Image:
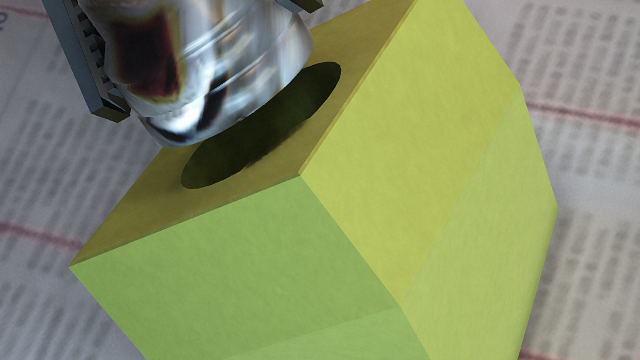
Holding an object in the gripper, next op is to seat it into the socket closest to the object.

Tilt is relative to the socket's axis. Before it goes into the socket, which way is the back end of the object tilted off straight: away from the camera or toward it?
The back end is tilted 3° toward the camera.
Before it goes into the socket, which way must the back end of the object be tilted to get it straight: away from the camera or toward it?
The back end must be tilted 3° away from the camera.
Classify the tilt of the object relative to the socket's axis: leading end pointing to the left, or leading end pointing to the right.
left
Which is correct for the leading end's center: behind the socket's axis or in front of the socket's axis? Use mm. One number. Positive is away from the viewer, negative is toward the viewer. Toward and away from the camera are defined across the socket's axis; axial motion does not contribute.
0.8
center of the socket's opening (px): (259, 123)
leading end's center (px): (235, 91)
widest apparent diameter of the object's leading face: 189 px
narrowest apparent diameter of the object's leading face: 54 px
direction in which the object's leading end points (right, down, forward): [0.52, 0.77, 0.36]
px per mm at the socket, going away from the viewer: 1.2
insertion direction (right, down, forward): [0.57, 0.75, 0.32]
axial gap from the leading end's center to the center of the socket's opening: 9.3 mm
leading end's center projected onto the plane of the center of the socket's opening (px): (259, 122)
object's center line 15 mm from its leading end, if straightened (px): (196, 39)
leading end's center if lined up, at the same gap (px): (235, 92)
